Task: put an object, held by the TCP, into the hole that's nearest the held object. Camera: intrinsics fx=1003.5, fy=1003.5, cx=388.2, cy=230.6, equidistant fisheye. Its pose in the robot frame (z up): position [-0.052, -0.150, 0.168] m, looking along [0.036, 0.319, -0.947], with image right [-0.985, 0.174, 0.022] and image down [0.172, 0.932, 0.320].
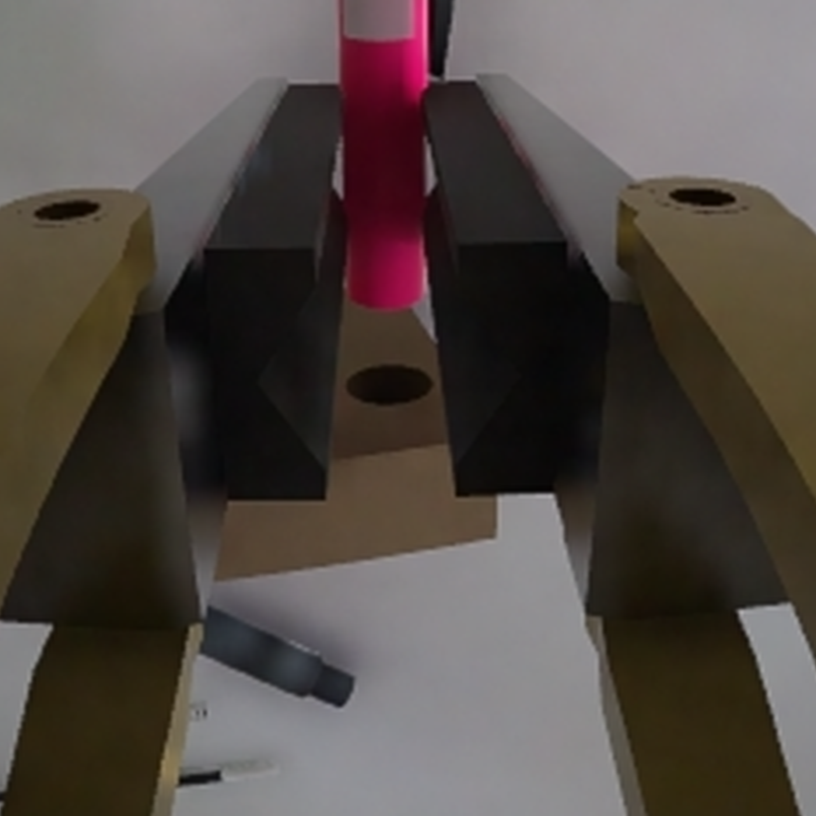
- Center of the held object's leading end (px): [386, 290]
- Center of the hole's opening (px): [389, 384]
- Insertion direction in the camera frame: [0.03, 0.95, 0.32]
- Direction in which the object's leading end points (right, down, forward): [0.01, 0.90, 0.43]
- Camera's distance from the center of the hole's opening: 14.4 cm
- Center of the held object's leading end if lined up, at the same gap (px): [386, 294]
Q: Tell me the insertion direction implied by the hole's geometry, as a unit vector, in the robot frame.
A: [0.14, 0.99, 0.00]
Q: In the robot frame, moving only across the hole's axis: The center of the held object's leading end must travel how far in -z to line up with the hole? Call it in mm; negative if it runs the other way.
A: -2
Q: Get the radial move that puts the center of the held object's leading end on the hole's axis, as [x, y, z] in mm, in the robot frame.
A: [0.0, 0.0, 1.5]
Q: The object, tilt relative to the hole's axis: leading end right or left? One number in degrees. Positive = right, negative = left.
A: -1
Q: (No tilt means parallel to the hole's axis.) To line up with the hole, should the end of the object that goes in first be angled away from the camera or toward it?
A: toward
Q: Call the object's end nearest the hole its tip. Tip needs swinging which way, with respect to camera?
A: Toward the camera.
